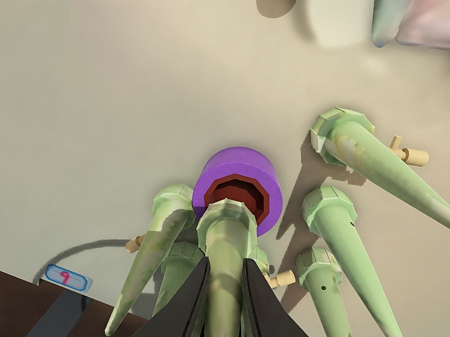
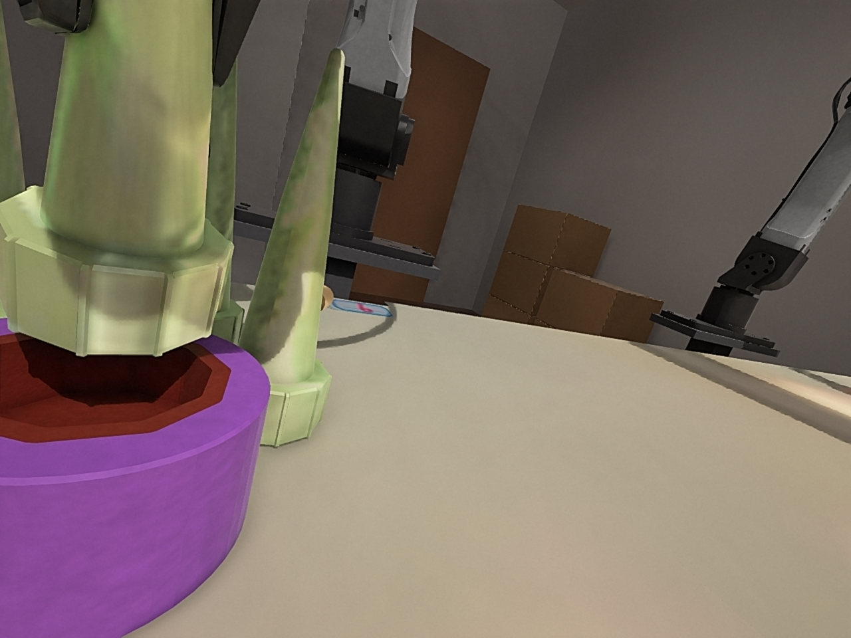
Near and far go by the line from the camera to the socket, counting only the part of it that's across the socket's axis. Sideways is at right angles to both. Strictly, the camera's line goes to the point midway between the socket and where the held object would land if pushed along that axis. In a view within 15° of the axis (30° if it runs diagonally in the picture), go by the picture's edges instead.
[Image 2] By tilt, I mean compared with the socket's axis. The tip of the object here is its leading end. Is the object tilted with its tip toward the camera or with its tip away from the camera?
It's tilted 13.9° with its tip away from the camera.
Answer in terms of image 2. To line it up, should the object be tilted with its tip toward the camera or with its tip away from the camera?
Tilt it 13.9° with its tip toward the camera.
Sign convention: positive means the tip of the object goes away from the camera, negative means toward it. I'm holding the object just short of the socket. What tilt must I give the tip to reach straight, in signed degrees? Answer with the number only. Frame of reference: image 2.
-13.9
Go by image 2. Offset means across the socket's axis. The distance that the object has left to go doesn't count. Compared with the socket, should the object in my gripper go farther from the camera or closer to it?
It should go closer to the camera.
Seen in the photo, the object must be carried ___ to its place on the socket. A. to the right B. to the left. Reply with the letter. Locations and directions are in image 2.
B
